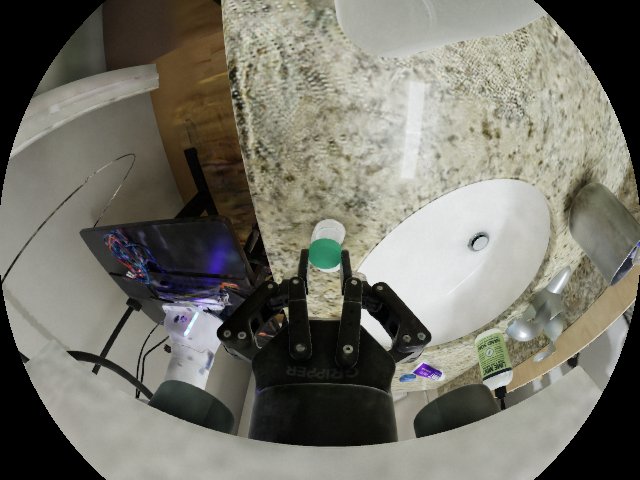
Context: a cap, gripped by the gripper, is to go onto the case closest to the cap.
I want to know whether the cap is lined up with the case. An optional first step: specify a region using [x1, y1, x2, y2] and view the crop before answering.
[280, 210, 380, 310]
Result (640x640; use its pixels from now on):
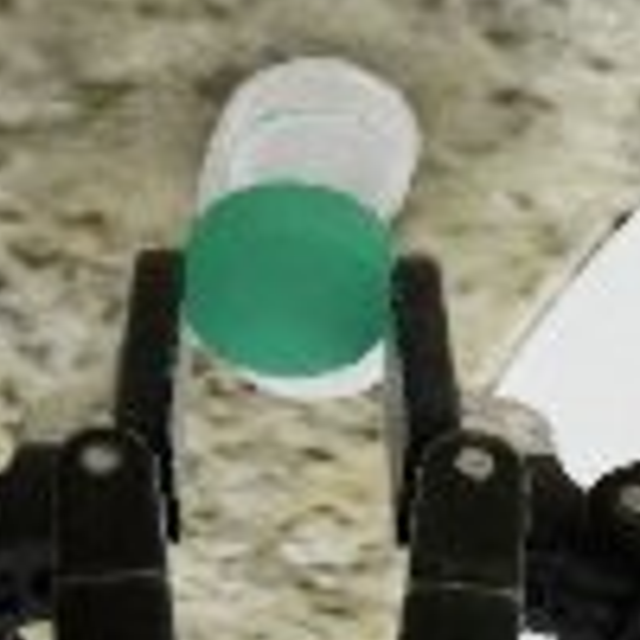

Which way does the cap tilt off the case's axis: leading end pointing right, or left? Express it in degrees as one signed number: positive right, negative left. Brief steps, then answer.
Leading end at (291, 265)
10 mm back along its center line: (286, 314)
If it were straight, that would be at (285, 315)
The difference has a component of 1.2 px right
At about 7.29 px/mm, that's 1.2 / 7.29 = 0.2 mm
Its tail end leans asin(0.2 / 10) = 1° that way, so its leading end points left
Answer: -1

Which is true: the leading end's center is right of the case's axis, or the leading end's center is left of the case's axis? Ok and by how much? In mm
Left, 2.0 mm

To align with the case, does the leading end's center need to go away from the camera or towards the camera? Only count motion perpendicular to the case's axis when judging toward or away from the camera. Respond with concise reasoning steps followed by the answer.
Leading end at (291, 265), case at (314, 179)
Gap along the axis ≈ 11.1 mm
Pushed straight on, it lands at (297, 213)
Its miss has a component of 35.6 px away from the camera
Scale that way ≈ 5.12 px/mm
Offset = 35.6 / 5.12 = 7.0 mm
Answer: Towards
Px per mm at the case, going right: 6.9
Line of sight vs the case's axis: 41°
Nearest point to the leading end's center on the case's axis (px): (309, 231)
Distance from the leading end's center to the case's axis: 7.2 mm
